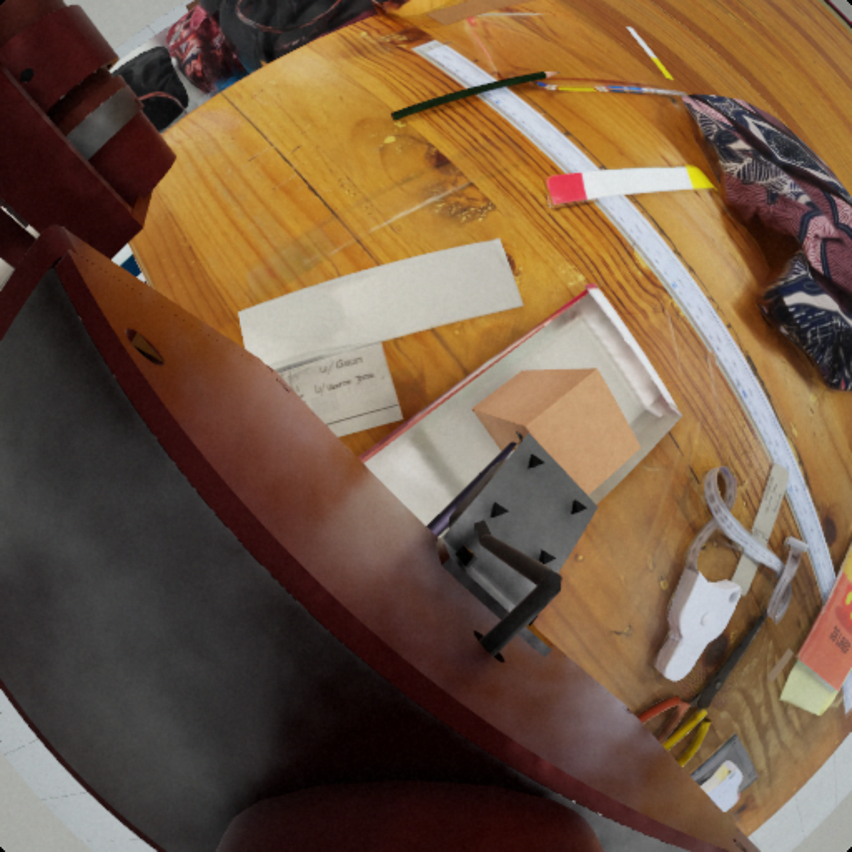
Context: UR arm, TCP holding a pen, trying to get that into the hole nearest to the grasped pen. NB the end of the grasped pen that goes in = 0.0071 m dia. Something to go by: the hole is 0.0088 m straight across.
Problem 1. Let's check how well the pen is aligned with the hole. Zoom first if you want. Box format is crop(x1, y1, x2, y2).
crop(420, 360, 590, 530)
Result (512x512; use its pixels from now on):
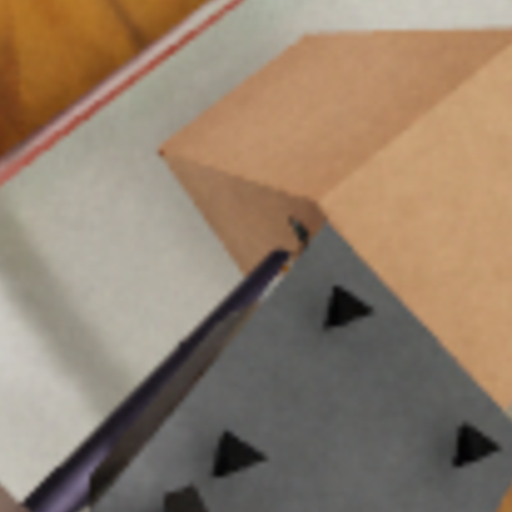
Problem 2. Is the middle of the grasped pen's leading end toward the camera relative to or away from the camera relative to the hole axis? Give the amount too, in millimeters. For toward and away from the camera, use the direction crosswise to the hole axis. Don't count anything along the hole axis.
Can't tell exactly from this view: probably between 6.0 mm toward and 10.0 mm away. I'd look again from closer, or from another side.
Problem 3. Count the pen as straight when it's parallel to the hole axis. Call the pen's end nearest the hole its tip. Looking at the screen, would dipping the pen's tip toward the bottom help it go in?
Yes
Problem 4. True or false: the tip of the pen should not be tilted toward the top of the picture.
True
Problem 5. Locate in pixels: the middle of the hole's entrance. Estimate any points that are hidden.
(312, 246)
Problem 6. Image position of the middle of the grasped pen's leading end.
(293, 259)
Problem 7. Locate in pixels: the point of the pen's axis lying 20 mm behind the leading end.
(198, 359)
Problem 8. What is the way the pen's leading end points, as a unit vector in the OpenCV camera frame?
[0.71, -0.70, 0.05]
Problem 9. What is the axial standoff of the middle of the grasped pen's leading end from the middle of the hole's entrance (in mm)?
3.0
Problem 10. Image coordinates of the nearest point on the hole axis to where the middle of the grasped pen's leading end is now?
(296, 259)
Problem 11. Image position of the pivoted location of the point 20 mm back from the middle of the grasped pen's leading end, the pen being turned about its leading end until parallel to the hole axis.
(185, 344)
